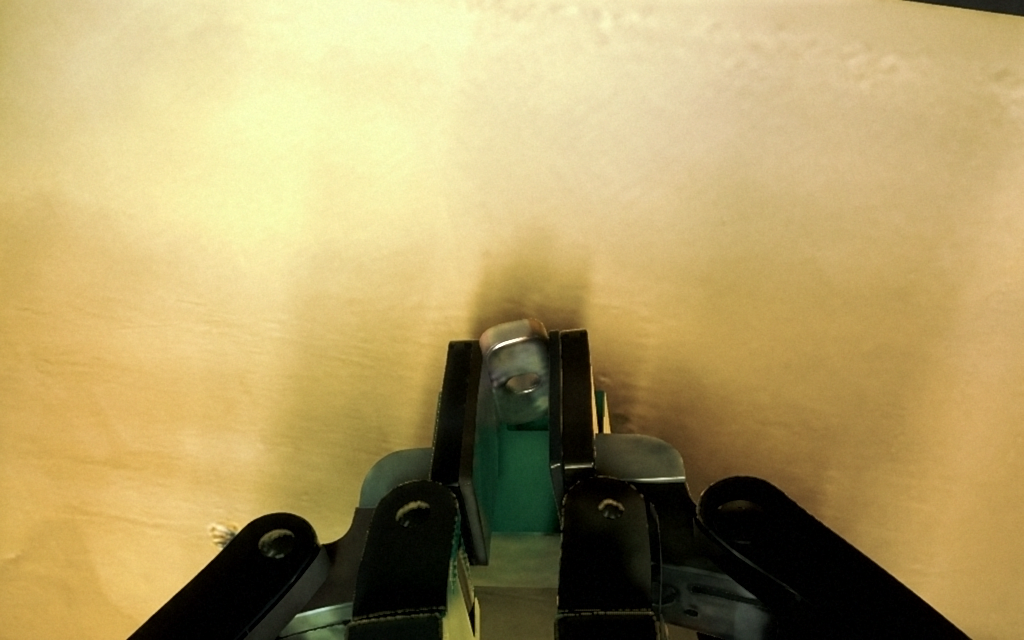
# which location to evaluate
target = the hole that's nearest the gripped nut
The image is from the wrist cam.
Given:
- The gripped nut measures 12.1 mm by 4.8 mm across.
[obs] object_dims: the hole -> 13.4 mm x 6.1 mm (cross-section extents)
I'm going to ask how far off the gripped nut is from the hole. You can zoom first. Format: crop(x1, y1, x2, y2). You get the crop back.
crop(460, 320, 620, 480)
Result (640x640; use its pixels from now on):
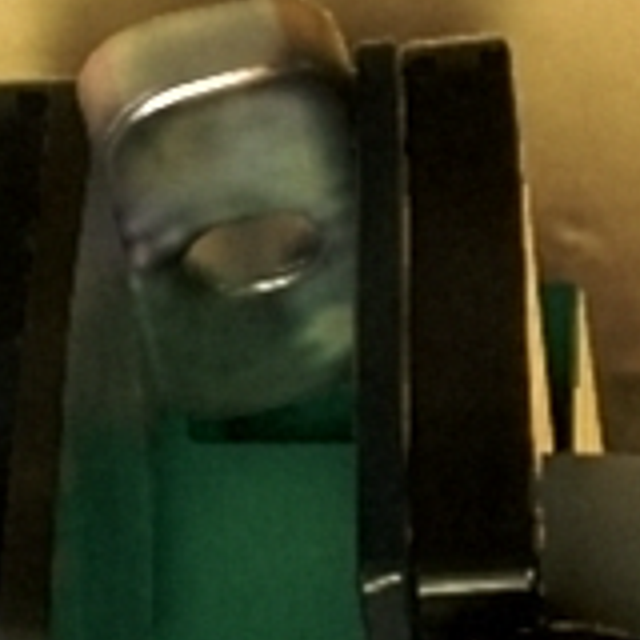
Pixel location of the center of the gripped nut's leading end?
[271, 370]
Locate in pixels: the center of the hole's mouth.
[323, 389]
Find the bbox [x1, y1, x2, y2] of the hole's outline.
[184, 334, 461, 445]
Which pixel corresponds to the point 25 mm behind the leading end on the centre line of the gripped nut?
[208, 52]
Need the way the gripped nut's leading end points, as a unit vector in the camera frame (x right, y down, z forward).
[0.12, 0.63, 0.77]
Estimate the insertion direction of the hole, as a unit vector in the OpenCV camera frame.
[0.14, 0.56, 0.81]
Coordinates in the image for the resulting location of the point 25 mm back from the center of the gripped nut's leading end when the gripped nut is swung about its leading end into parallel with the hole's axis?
[197, 90]
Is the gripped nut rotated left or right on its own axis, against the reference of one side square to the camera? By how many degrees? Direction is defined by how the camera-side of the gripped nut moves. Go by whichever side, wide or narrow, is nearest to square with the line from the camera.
Right, 4.1°
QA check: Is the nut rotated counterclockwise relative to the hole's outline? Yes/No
Yes
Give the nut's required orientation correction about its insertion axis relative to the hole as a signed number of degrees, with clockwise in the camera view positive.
17.9°
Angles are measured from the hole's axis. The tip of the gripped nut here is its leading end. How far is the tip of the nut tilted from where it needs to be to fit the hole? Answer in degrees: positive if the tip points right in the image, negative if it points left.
-2.0°
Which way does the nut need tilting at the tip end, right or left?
Right
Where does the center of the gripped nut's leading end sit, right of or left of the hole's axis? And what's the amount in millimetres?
Left, 2 mm
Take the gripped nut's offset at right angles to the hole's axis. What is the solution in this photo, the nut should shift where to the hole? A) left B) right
B
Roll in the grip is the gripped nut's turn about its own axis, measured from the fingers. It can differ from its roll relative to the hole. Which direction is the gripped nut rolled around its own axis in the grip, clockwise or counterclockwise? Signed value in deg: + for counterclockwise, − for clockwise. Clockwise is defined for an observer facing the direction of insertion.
11.7
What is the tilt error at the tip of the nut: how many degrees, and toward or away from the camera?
4.4° toward the camera
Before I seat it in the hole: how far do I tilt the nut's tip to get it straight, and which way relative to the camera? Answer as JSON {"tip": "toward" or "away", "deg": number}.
{"tip": "away", "deg": 4.4}
